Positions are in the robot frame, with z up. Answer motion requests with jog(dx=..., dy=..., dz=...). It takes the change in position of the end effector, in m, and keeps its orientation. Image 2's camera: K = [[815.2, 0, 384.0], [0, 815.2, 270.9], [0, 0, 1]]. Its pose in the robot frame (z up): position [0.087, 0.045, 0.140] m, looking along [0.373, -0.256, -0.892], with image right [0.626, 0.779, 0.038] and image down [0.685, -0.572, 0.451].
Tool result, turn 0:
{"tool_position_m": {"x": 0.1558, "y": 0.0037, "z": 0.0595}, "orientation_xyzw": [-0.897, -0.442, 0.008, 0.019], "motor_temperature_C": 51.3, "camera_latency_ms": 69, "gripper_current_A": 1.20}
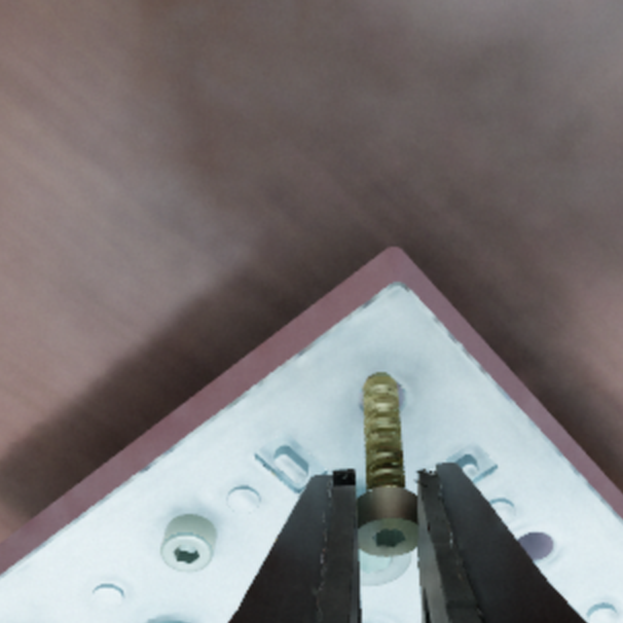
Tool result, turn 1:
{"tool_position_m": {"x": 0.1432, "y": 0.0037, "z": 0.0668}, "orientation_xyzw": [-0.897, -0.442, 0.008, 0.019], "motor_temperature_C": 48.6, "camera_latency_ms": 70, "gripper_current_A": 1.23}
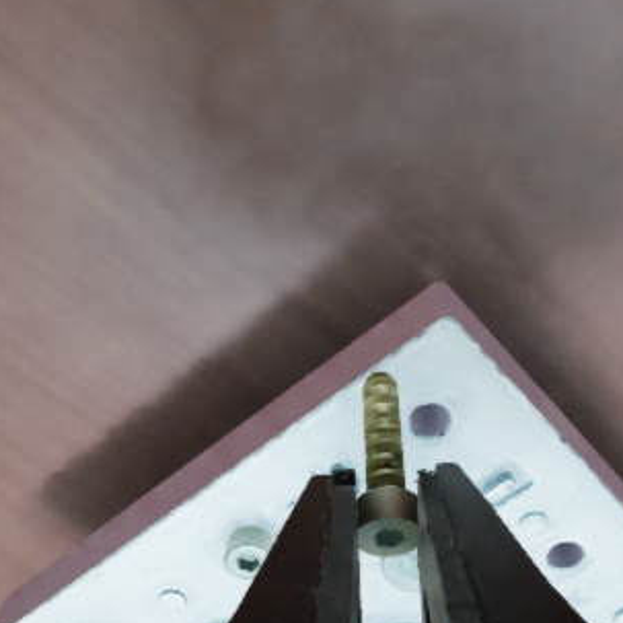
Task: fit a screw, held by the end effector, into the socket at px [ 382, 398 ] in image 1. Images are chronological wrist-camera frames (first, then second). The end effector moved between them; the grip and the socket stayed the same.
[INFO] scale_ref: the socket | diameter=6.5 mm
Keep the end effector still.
jog(dx=0.0000, dy=0.0000, dz=0.0000)

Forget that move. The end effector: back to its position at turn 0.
jog(dx=0.0126, dy=0.0000, dz=-0.0073)
